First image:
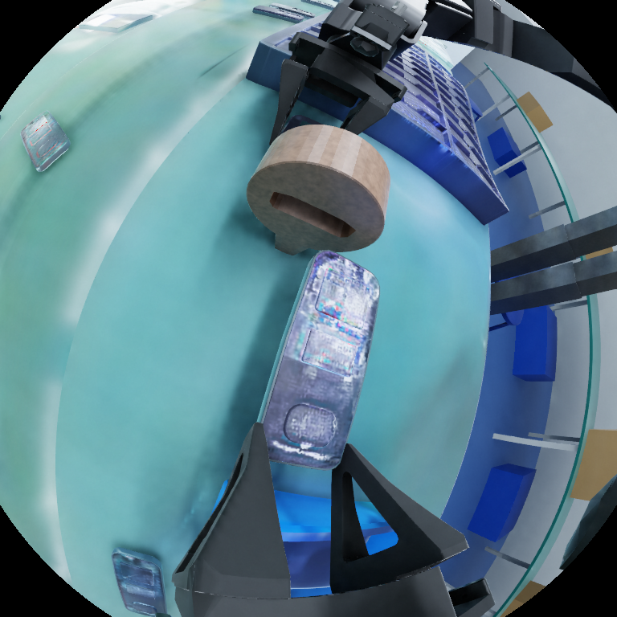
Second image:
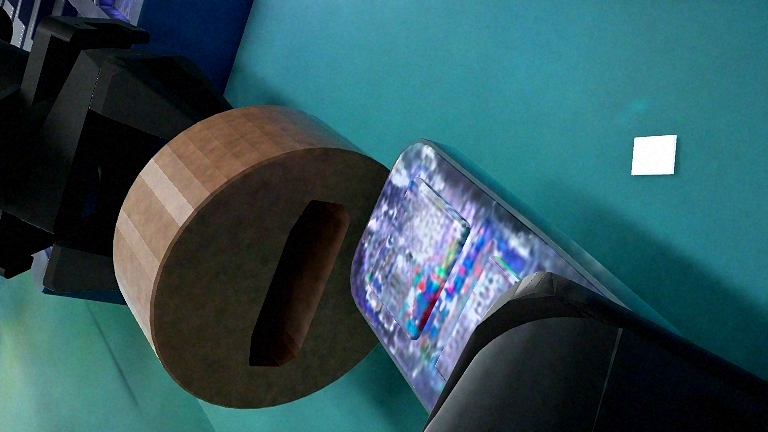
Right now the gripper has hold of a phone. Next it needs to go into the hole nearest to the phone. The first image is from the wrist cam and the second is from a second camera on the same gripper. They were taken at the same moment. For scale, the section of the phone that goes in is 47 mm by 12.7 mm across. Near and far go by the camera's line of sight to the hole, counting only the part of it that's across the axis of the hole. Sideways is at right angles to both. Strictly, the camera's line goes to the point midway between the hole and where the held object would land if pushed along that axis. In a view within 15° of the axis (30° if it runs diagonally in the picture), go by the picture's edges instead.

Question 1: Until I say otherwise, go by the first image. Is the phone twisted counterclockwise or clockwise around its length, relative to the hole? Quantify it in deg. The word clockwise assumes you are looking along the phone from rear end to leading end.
0°
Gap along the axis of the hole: 15.3 mm
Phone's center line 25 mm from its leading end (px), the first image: (340,299)

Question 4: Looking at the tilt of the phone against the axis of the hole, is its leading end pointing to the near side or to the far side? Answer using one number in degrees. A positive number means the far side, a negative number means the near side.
7

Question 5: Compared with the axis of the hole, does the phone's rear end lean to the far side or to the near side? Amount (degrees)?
7° to the near side
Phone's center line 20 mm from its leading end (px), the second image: (422,247)
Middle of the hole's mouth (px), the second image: (297,287)
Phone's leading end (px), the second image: (387,209)
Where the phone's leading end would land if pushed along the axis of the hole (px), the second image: (358,185)

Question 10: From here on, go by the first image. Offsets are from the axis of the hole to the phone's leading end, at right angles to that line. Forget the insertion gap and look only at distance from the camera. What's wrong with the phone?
Too far from the camera.

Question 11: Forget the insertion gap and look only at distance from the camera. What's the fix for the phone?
Move it toward the camera.
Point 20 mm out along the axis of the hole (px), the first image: (302,244)
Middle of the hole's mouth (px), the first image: (312,215)

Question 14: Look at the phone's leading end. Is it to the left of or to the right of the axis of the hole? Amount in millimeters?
28.4 mm right

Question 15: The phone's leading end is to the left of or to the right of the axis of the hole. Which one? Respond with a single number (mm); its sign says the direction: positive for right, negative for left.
28.4
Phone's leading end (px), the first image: (349,263)
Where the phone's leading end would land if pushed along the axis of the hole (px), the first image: (354,242)
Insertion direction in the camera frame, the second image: [-0.52, -0.43, 0.74]

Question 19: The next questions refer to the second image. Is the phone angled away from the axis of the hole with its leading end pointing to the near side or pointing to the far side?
Far side
